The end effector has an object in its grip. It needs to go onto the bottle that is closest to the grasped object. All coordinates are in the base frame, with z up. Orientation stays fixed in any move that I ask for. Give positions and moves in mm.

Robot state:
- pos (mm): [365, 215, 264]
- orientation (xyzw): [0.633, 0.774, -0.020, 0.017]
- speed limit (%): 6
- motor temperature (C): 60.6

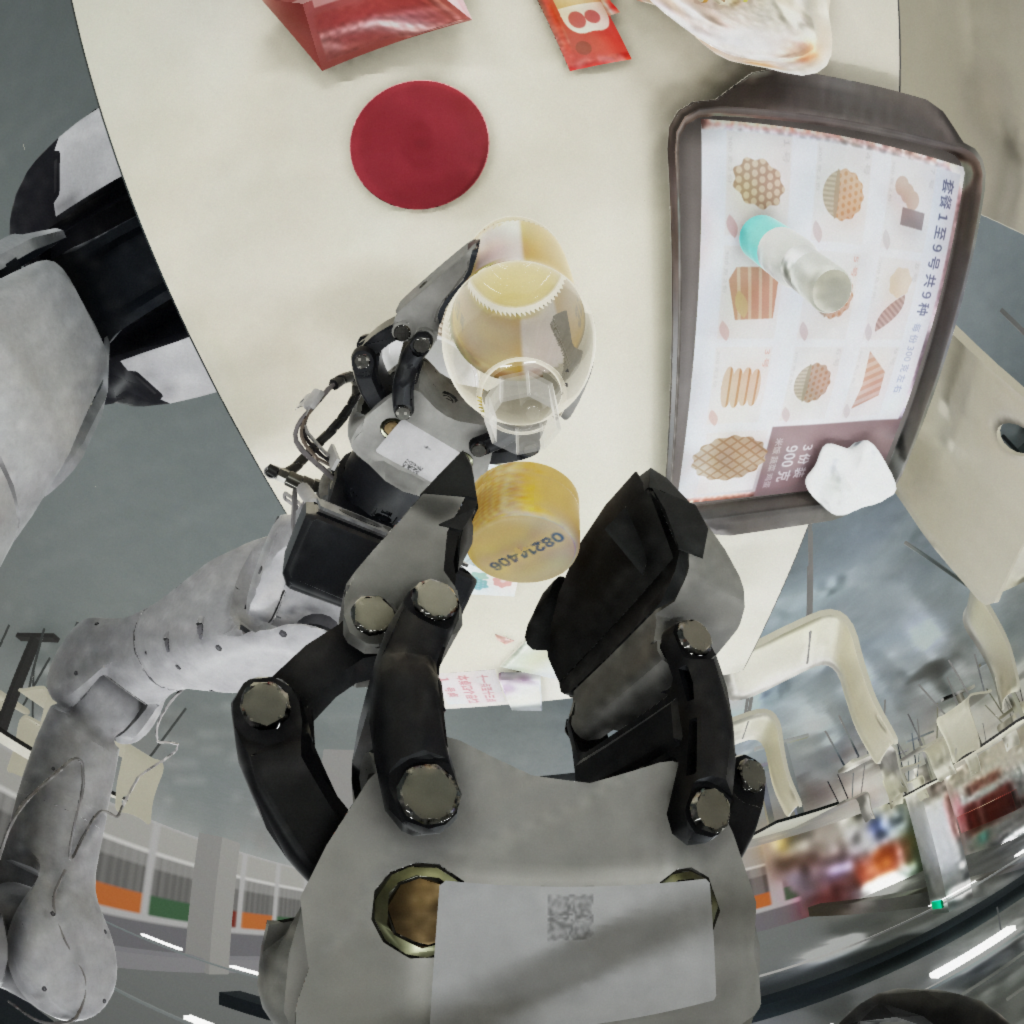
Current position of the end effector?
[365, 215, 264]

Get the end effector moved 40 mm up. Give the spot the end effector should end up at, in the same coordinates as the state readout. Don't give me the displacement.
[365, 215, 304]
